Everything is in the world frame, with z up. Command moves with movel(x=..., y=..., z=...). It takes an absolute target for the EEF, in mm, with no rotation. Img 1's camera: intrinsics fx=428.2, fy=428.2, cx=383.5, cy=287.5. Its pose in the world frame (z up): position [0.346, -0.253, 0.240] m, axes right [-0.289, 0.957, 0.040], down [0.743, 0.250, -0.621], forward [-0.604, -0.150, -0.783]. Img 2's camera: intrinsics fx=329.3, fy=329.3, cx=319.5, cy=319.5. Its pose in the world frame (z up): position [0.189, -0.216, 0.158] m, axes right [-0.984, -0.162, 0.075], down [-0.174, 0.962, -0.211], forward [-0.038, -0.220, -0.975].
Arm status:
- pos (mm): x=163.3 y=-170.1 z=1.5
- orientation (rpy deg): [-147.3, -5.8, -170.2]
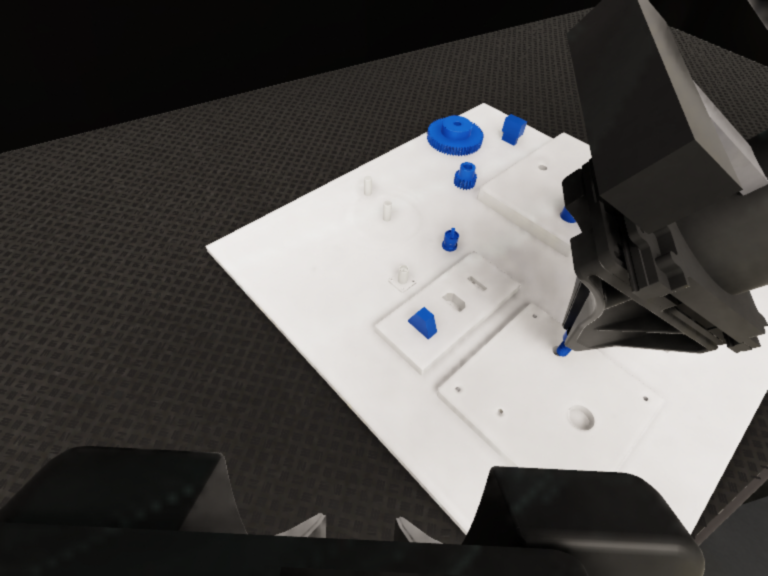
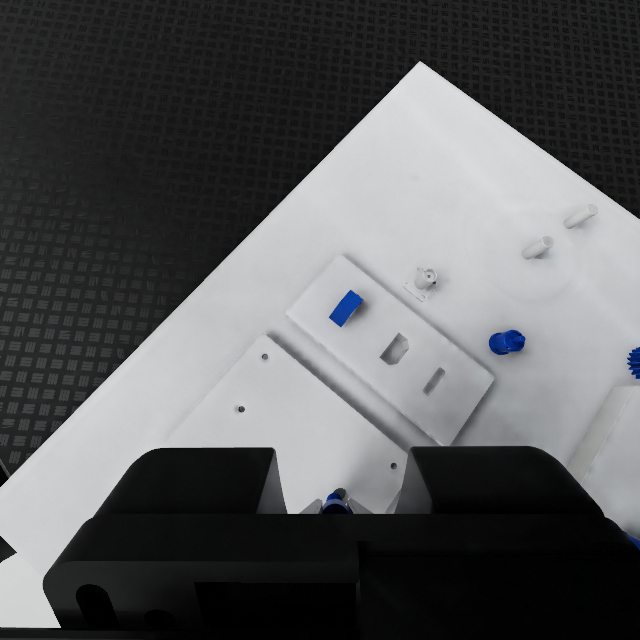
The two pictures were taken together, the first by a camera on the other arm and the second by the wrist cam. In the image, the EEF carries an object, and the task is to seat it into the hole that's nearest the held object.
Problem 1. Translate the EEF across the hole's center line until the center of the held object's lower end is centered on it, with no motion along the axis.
movel(x=159.6, y=-171.0, z=1.5)
